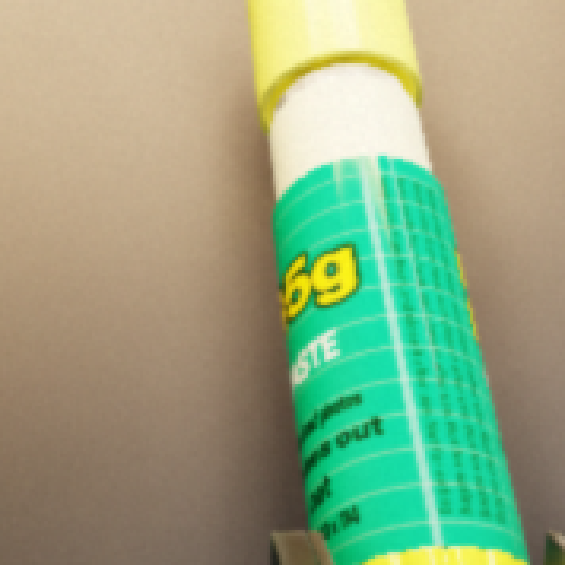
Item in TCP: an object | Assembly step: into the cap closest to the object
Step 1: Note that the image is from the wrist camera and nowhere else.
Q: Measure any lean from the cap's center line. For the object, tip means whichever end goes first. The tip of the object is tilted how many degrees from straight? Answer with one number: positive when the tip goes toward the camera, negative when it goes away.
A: -5°

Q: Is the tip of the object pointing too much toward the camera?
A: No
